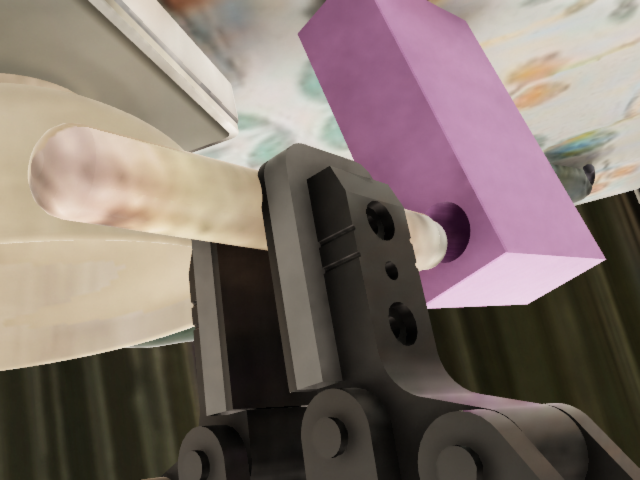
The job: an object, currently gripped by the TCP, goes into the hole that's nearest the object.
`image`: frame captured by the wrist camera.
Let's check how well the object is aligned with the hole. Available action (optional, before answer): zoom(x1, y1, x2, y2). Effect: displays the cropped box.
zoom(360, 160, 520, 320)
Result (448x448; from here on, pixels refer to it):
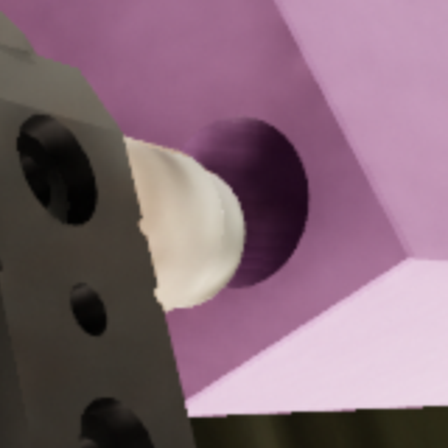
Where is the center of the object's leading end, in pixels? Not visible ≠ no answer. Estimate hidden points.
x=192, y=239
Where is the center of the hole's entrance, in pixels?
x=233, y=202
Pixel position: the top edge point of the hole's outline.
x=241, y=115
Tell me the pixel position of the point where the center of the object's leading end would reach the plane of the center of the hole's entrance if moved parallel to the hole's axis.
x=208, y=240
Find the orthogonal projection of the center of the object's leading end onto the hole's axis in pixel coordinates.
x=217, y=200
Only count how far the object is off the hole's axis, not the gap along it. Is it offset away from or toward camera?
Away
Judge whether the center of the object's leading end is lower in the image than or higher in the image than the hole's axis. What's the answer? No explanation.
Lower
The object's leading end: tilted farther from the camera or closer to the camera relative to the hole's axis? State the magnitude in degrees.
0°
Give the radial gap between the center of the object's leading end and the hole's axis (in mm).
3.8 mm
